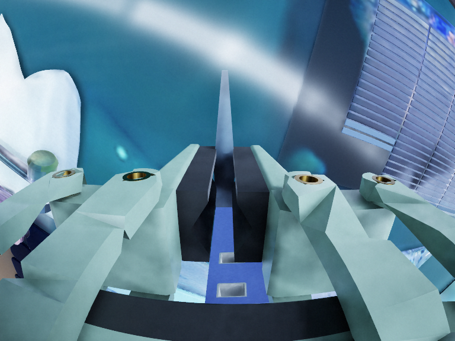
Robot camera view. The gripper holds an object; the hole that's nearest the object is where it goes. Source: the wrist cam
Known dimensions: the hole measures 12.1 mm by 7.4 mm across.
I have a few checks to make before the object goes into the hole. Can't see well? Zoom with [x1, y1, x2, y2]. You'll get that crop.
[160, 130, 310, 280]
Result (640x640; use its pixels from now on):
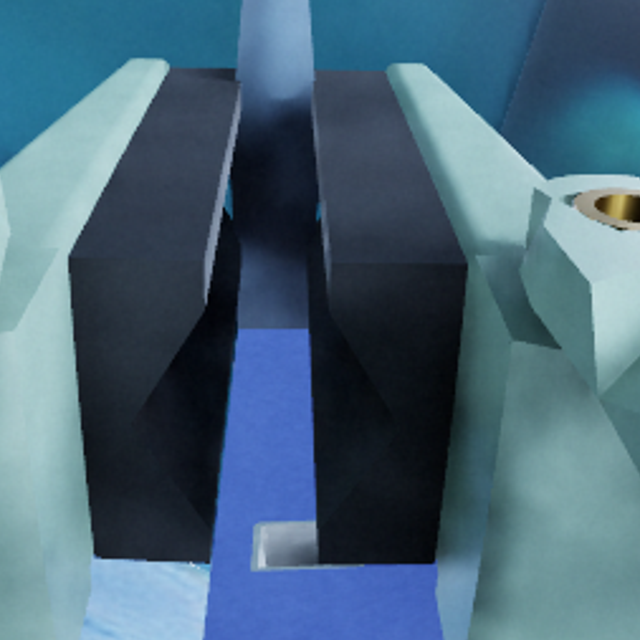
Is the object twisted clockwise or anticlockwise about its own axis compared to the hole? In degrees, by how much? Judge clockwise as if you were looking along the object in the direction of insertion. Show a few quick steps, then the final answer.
Across its leading end, its midline runs from (238, 319) to (310, 319)
Matched to the hole, that would run from (238, 318) to (310, 320)
So it's rolled about 2° anticlockwise
So: anticlockwise, 2°
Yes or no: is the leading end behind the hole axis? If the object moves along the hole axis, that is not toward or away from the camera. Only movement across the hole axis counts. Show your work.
Leading end at (274, 319), hole at (307, 544)
Gap along the axis ≈ 29.8 mm
Pushed straight in, it lands at (294, 506)
Its miss has a component of 38.9 px away from the viewer
Scale that way ≈ 5.54 px/mm
Offset = 38.9 / 5.54 = 7.0 mm
So: yes
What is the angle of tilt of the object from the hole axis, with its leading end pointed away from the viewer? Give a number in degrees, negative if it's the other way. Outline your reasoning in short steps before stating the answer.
If it were straight, the object would be seen about 56° from end-on
It's seen about 53° from end-on
Its tail end leans 56 - 53 = 3° toward the viewer, so its leading end points away from the viewer
So: 3
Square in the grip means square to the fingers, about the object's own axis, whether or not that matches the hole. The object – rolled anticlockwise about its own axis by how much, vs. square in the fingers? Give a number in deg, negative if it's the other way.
1
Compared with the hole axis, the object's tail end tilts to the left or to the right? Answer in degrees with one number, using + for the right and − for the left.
5
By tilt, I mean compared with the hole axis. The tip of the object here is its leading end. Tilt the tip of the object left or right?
Right
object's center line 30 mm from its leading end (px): (275, 71)
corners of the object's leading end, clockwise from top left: (238, 309), (309, 309), (311, 329), (237, 329)
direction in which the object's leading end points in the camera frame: [-0.01, 0.88, 0.47]
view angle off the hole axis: 43°
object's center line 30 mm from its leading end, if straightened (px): (248, 67)
